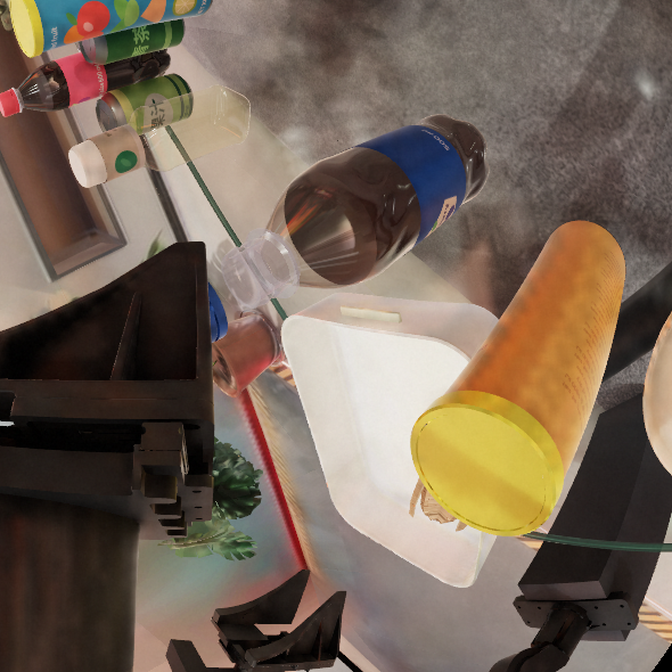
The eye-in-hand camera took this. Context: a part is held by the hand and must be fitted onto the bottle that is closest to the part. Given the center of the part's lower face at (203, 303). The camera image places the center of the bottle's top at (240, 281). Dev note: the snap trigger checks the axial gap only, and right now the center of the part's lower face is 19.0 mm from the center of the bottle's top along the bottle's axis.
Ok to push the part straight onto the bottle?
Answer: Yes. It's lined up and straight, so push it straight on.
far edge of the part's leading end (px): (191, 309)
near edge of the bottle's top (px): (253, 274)
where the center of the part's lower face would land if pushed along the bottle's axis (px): (240, 281)
